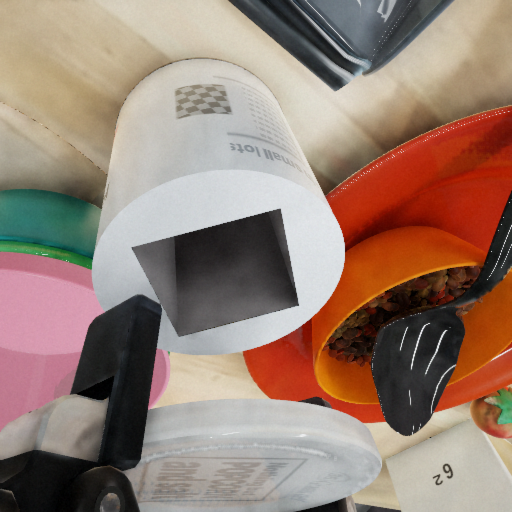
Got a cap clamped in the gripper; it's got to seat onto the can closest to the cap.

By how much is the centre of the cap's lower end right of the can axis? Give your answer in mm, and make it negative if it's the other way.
-6.0
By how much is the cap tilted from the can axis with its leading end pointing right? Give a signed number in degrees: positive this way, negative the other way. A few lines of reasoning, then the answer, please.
Leading end at x=227, y=458
10 mm back along its center line: x=228, y=500
If it were straight, that would be at x=232, y=498
The difference has a component of 4.3 px left
At about 4.02 px/mm, that's 4.3 / 4.02 = 1.1 mm
Its back end leans asin(1.1 / 10) = 6° that way, so its leading end points right
Answer: 6
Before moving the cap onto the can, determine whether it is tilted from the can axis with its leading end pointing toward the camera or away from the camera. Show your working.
If it were straight, the cap would be seen about 66° from end-on
It's seen about 73° from end-on
Its back end leans 73 - 66 = 7° away from the camera, so its leading end points toward the camera
Answer: toward
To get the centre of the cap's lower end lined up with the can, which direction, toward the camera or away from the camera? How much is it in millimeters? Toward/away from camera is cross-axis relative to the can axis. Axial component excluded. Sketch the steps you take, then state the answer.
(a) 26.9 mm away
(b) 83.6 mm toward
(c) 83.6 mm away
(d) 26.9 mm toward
Leading end at x=227, y=458, can at x=224, y=279
Gap along the axis ≈ 40.4 mm
Pushed straight on, it lands at x=213, y=338
Its miss has a component of 56.5 px away from the camera
Scale that way ≈ 2.1 px/mm
Offset = 56.5 / 2.1 = 26.9 mm
Answer: d
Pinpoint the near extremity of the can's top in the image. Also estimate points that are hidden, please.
x=211, y=168
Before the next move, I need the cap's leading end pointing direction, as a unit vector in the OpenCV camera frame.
[-0.06, -0.74, 0.66]
